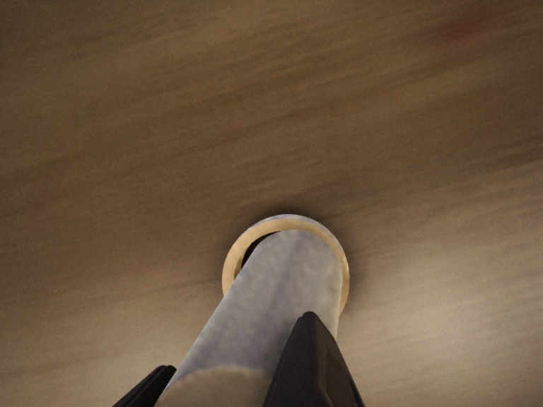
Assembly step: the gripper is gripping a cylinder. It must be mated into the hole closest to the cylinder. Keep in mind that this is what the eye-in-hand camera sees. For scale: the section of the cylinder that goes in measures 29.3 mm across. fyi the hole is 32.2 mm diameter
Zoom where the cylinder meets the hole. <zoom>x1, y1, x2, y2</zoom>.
<zoom>150, 87, 470, 407</zoom>
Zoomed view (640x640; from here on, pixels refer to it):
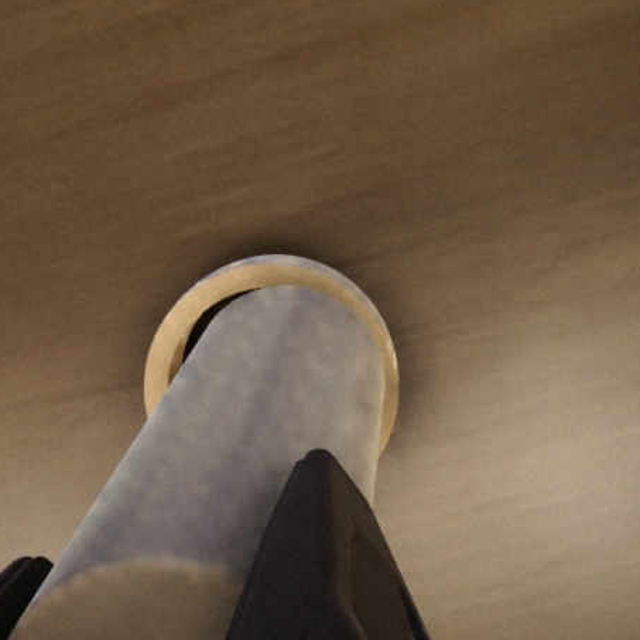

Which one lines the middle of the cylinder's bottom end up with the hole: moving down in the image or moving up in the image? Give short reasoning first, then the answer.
Leading end at [288, 376], hole at [269, 390]
Gap along the axis ≈ 5.2 mm
Pushed straight in, it lands at [290, 370]
Its miss has a component of 20.1 px up in the image
Scale that way ≈ 6.27 px/mm
Offset = 20.1 / 6.27 = 3.2 mm
=> down

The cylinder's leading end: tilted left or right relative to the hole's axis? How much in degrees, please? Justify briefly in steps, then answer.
Leading end at [288, 376]
50 mm back along its center line: [242, 518]
If it were straight, that would be at [262, 460]
The difference has a component of 20.6 px left
At about 8.86 px/mm, that's 20.6 / 8.86 = 2.3 mm
Its tail end leans asin(2.3 / 50) = 3° that way, so its leading end points right
=> 3° right

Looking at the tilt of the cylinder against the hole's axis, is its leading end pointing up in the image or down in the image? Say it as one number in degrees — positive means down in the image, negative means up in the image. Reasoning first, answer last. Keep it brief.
Leading end at [288, 376]
50 mm back along its center line: [242, 518]
If it were straight, that would be at [262, 460]
The difference has a component of 59.3 px down in the image
At about 8.73 px/mm, that's 59.3 / 8.73 = 6.8 mm
Its tail end leans asin(6.8 / 50) = 8° that way, so its leading end points up in the image
=> -8
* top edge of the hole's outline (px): [269, 287]
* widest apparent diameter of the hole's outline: 206 px
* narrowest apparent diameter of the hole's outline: 201 px
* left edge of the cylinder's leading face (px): [194, 373]
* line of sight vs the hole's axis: 12°
